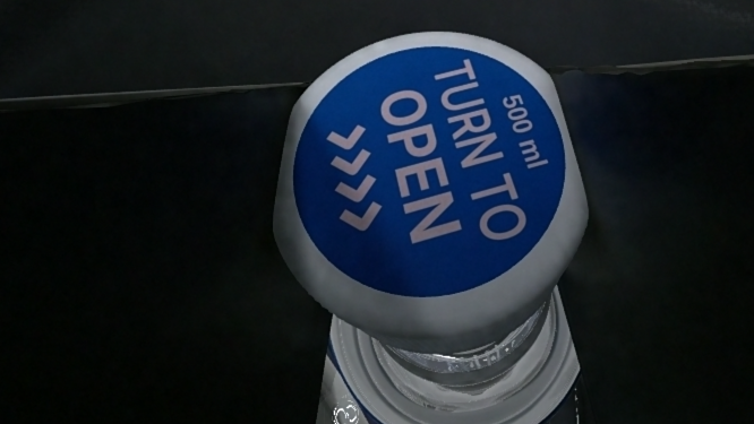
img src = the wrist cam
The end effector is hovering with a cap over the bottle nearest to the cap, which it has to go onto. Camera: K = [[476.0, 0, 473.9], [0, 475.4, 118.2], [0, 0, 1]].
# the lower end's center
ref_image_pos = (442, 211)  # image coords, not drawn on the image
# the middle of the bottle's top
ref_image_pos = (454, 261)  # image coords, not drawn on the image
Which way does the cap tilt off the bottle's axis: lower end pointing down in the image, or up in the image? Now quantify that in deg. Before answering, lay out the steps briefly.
Lower end at (442, 211)
10 mm back along its center line: (435, 181)
If it were straight, that would be at (436, 186)
The difference has a component of 5.7 px up in the image
At about 9.43 px/mm, that's 5.7 / 9.43 = 0.6 mm
Its top leans asin(0.6 / 10) = 3° that way, so its lower end points down in the image
Answer: down, 3 degrees
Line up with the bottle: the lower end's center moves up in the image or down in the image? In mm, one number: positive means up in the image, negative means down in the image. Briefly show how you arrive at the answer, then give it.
Lower end at (442, 211), bottle at (454, 261)
Gap along the axis ≈ 10.2 mm
Pushed straight on, it lands at (446, 229)
Its miss has a component of 32.1 px up in the image
Scale that way ≈ 7.37 px/mm
Offset = 32.1 / 7.37 = 4.4 mm
Answer: -4.4
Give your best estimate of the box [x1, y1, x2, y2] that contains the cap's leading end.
[312, 100, 571, 354]
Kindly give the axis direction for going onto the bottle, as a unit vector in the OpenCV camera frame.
[0.00, 0.43, 0.90]
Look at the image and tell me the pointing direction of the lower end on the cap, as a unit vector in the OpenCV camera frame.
[0.01, 0.48, 0.88]
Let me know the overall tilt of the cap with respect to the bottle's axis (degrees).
4 degrees
